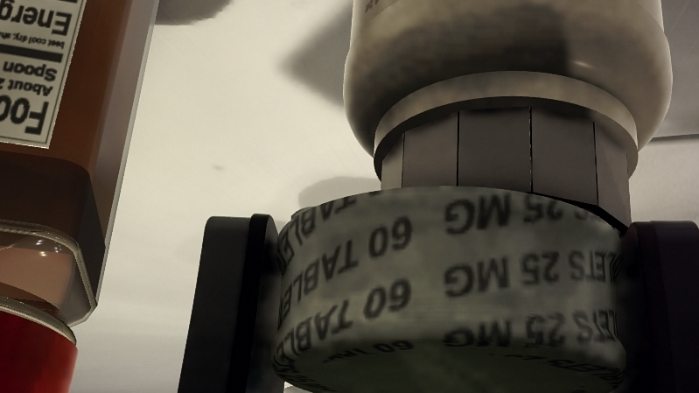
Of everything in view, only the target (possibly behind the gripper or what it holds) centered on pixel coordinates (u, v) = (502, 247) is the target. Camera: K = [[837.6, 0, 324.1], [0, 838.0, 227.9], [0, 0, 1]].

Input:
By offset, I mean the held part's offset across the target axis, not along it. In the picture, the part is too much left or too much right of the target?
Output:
Too much left
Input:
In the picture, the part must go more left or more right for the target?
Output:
More right
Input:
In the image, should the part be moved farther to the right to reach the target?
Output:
Yes
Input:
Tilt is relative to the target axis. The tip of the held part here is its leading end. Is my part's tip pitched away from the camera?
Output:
No.
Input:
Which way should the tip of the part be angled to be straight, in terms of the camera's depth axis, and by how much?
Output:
Away from the camera, 3°
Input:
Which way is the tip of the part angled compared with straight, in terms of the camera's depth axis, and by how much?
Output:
Toward the camera, 3°
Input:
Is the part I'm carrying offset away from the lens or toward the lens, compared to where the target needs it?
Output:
It's offset toward the lens.
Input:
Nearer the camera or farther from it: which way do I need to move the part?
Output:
Farther from it.
